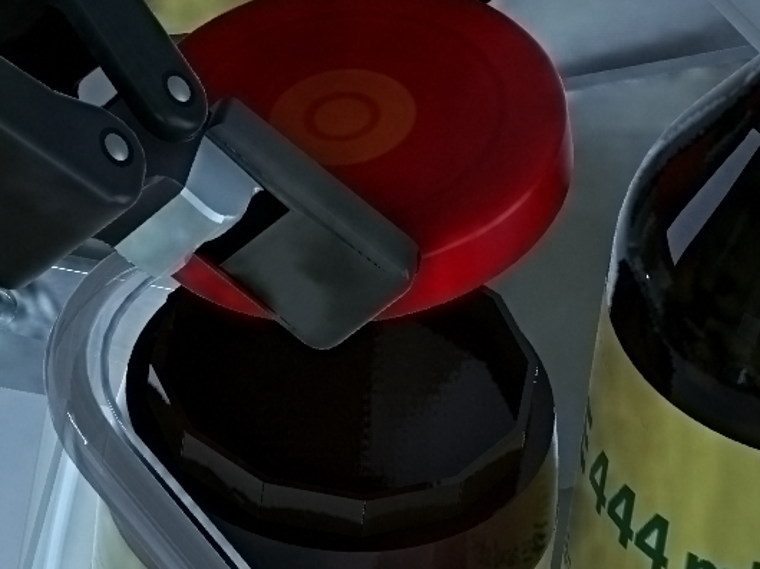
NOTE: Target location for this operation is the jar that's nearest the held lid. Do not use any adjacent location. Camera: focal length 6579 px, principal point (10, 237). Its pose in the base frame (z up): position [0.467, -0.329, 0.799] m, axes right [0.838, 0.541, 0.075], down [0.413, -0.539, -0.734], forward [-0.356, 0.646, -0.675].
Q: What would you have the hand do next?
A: Tilt the held lid's rear end 12° right, pivoting on its bottom. Shift the held lid 0.33 cm right and 0.33 cm away from the camera. Then slide it straight on.
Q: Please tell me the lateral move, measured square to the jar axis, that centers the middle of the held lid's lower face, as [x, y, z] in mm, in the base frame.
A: [1.6, 4.4, 0.0]
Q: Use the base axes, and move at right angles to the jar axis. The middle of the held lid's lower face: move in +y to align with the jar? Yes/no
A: yes
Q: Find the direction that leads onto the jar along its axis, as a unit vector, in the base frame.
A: [0.00, 0.00, -1.00]
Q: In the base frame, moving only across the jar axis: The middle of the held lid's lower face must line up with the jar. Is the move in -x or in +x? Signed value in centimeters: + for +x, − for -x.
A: 0.16
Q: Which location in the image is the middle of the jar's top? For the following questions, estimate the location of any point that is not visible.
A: (344, 361)
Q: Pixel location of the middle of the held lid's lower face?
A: (349, 174)
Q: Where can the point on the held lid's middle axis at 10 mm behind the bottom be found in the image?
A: (342, 122)
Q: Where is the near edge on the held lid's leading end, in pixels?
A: (326, 326)
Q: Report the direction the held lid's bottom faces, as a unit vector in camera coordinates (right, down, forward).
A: [0.13, 0.74, 0.66]
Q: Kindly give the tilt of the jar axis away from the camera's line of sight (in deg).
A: 47°
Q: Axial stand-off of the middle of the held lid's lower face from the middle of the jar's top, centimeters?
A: 3.93 cm
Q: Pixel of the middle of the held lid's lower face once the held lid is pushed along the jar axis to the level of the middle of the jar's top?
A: (320, 372)
